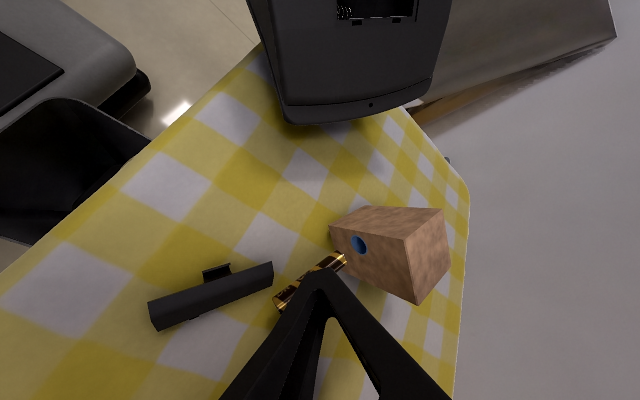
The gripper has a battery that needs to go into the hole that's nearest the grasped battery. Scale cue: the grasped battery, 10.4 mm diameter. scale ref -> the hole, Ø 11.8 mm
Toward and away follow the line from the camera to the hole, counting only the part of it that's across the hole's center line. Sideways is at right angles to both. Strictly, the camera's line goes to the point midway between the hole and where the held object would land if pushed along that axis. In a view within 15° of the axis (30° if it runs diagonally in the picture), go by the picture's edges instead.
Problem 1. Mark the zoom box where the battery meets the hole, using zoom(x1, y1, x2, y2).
zoom(310, 200, 410, 300)
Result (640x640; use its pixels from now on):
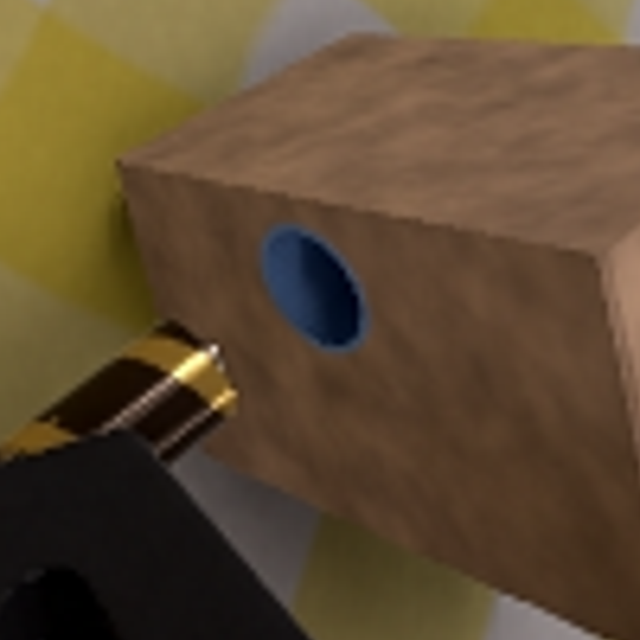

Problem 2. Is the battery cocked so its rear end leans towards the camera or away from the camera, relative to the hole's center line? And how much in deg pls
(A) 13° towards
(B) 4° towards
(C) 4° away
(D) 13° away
D

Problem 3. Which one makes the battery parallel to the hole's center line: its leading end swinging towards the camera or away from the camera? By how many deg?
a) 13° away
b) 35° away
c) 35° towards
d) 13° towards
a

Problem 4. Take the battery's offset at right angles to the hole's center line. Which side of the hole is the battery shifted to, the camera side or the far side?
The far side, 2 mm.
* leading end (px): x=211, y=356
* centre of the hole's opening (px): x=312, y=288
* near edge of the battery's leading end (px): x=226, y=347
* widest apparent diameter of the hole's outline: 129 px
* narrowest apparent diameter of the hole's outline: 72 px
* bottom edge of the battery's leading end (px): x=245, y=402
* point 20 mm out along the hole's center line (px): x=158, y=393
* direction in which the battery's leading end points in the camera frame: [0.79, -0.49, 0.36]
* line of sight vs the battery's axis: 72°
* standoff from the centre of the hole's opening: 13 mm
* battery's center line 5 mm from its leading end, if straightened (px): x=171, y=383
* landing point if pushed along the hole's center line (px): x=303, y=293
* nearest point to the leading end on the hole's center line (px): x=219, y=352
